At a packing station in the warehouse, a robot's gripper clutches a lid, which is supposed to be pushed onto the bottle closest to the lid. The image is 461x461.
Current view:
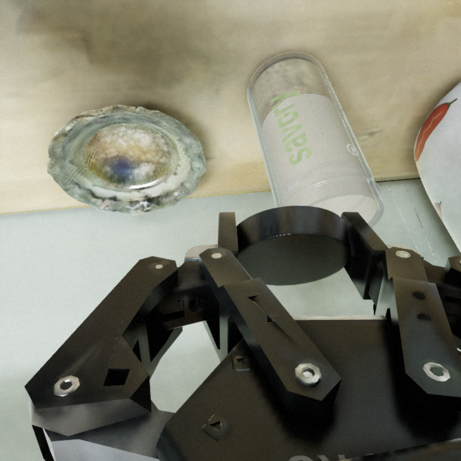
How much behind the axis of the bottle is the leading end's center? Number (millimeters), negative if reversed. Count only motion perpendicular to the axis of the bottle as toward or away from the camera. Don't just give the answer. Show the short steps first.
Leading end at (287, 237), bottle at (333, 223)
Gap along the axis ≈ 5.3 mm
Pushed straight on, it lands at (284, 227)
Its miss has a component of 10.1 px toward the viewer
Scale that way ≈ 1.1 px/mm
Offset = 10.1 / 1.1 = 9.2 mm
=> -9.2
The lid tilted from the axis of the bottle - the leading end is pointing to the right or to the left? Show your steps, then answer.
Leading end at (287, 237)
10 mm back along its center line: (290, 257)
If it were straight, that would be at (293, 257)
The difference has a component of 3.0 px to the left
At about 2.36 px/mm, that's 3.0 / 2.36 = 1.3 mm
Its tail end leans asin(1.3 / 10) = 7° that way, so its leading end points to the right
=> right
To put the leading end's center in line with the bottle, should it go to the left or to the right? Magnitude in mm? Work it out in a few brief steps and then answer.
Leading end at (287, 237), bottle at (333, 223)
Gap along the axis ≈ 5.3 mm
Pushed straight on, it lands at (284, 227)
Its miss has a component of 47.8 px to the left
Scale that way ≈ 2.25 px/mm
Offset = 47.8 / 2.25 = 21.2 mm
=> 21.2 mm right
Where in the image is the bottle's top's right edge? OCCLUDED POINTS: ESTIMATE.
(384, 208)
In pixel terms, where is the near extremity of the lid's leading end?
(274, 207)
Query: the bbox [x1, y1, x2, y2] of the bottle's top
[284, 191, 384, 248]
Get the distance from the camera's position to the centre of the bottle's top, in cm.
17.8 cm
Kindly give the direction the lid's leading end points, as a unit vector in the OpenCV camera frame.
[-0.03, -0.86, 0.51]
